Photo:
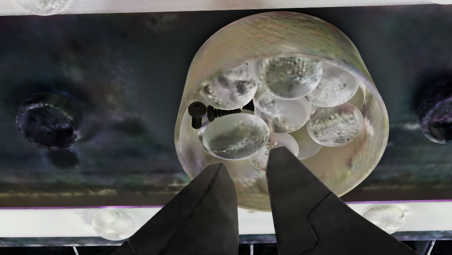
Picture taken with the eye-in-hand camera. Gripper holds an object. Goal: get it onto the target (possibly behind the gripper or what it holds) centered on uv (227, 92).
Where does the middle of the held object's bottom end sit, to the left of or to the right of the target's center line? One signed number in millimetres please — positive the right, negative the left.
2.1
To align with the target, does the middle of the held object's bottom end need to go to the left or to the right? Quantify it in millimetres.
2.1 mm left
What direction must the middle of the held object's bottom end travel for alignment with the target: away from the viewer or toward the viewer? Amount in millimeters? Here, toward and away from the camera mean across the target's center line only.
0.6 mm toward
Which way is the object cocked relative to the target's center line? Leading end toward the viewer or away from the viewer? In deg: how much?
13 degrees toward
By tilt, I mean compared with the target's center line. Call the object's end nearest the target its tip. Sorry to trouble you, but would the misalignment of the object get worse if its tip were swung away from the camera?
No
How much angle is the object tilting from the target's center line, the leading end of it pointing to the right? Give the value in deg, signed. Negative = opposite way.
-7
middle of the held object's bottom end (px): (235, 133)
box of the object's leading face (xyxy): [202, 112, 268, 151]
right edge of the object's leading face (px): (268, 130)
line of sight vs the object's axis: 55 degrees
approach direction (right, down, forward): [0.02, -0.65, 0.76]
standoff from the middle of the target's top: 15.3 mm
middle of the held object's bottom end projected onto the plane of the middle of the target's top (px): (235, 94)
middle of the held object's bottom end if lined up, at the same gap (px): (226, 131)
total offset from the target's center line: 2.2 mm
